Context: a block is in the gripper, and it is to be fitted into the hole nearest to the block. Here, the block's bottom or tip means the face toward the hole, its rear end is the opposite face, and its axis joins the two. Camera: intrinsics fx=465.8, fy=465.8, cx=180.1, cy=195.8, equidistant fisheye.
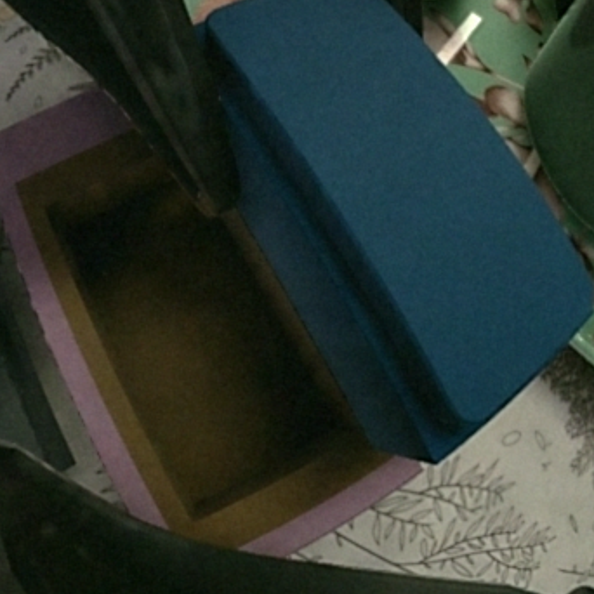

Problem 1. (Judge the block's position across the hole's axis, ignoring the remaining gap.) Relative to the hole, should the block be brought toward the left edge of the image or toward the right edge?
It should be brought toward the left edge.
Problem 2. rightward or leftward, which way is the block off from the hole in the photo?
rightward
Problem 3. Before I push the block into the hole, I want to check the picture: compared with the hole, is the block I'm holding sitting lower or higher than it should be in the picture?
higher
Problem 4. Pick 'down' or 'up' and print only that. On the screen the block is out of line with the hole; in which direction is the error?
up
